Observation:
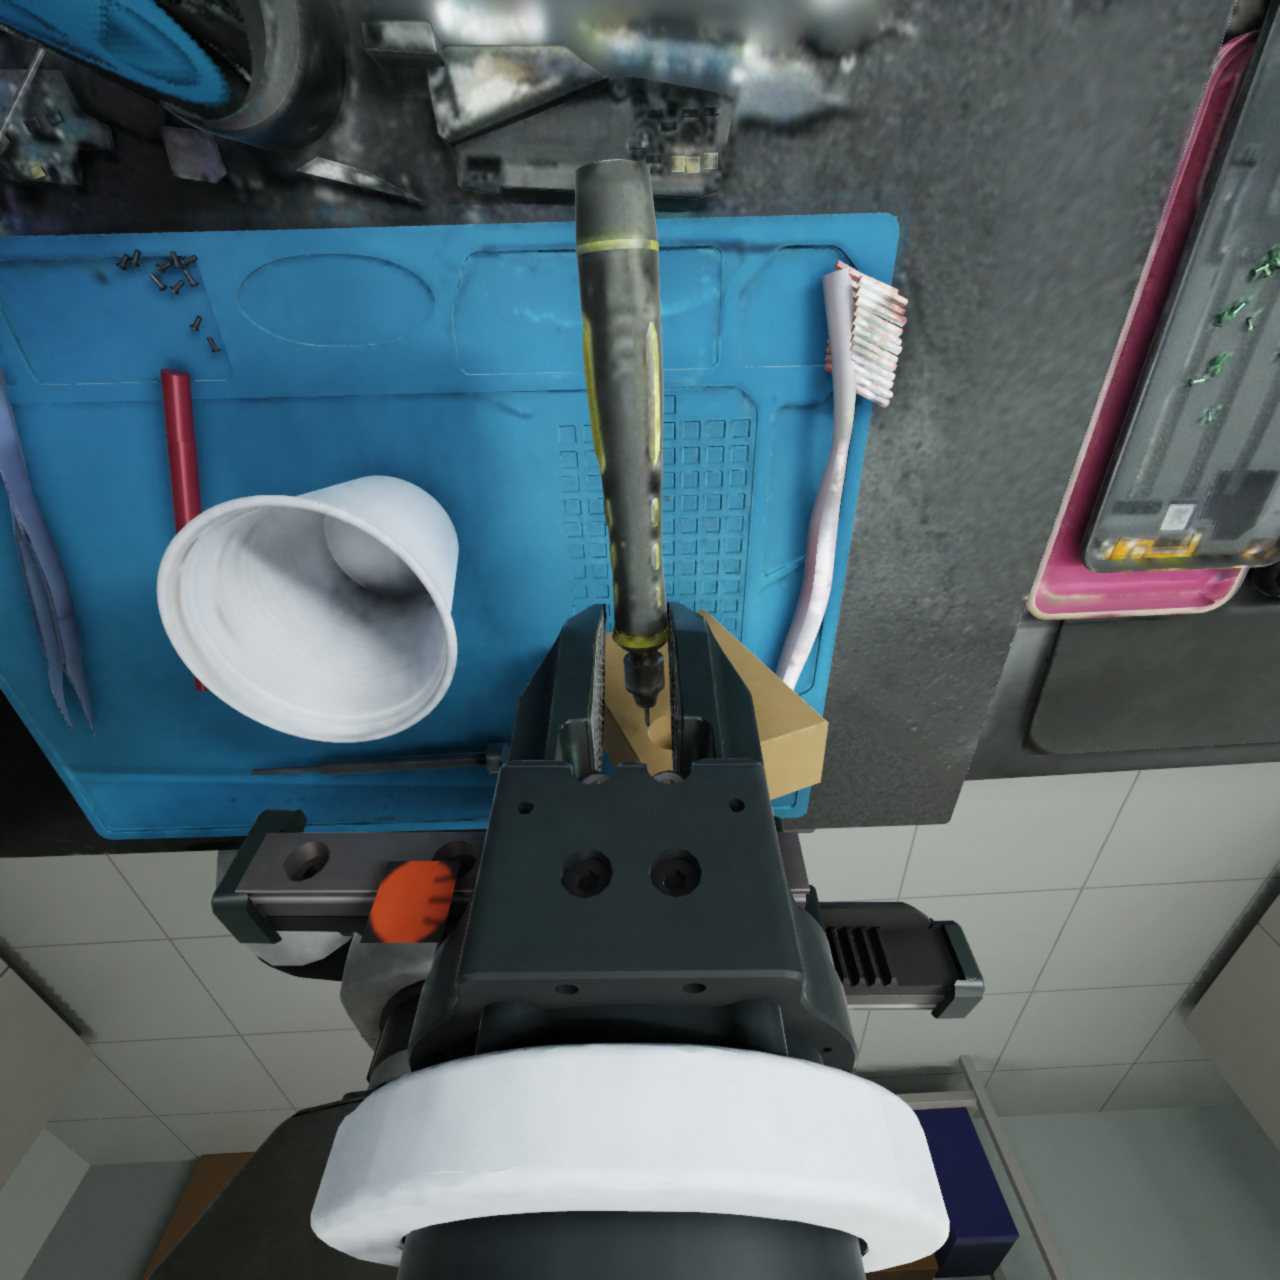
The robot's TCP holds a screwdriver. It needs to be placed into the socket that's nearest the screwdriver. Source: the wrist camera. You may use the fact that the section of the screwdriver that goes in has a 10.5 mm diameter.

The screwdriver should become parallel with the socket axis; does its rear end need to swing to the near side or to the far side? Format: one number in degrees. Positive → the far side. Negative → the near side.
-5

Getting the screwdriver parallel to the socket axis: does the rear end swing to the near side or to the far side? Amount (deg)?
Near side, 5°

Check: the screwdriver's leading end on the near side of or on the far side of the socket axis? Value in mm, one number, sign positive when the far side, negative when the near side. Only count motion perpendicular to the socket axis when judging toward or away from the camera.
-0.4

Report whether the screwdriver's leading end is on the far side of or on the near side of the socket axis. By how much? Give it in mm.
Near side, 0.4 mm

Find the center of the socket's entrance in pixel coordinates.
(675, 731)

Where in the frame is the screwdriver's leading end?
(647, 726)

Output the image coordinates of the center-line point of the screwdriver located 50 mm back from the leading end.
(636, 550)

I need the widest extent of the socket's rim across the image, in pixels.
56 px

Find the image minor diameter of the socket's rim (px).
36 px

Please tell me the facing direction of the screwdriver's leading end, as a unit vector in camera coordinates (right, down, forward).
[0.06, 0.90, 0.44]

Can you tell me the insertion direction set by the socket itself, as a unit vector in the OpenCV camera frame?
[0.05, 0.86, 0.51]

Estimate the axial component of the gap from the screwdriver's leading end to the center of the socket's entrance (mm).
2.6 mm

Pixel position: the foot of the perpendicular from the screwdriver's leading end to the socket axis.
(675, 724)

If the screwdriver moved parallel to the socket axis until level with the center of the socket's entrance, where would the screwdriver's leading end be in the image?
(648, 733)
